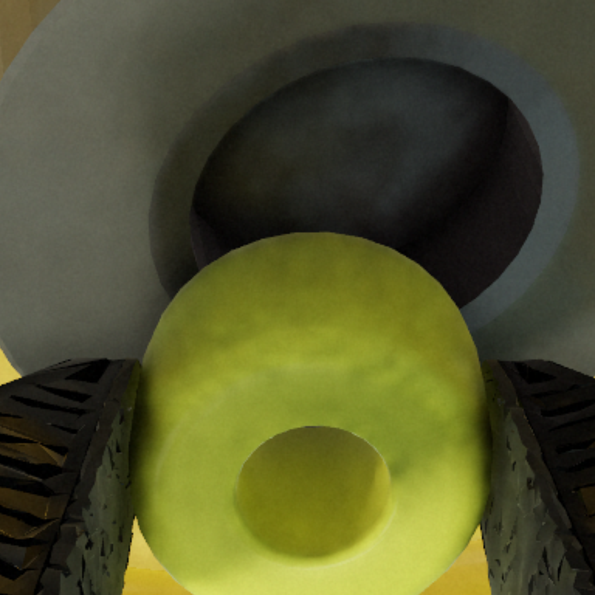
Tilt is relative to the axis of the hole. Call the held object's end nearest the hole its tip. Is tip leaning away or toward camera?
away

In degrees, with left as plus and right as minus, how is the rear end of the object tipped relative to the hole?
+7°

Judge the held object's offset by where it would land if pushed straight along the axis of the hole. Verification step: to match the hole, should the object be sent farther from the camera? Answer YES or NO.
NO

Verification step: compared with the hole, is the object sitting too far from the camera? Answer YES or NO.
YES

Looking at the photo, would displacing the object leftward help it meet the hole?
No

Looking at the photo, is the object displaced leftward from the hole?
Yes

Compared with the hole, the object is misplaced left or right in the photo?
Left
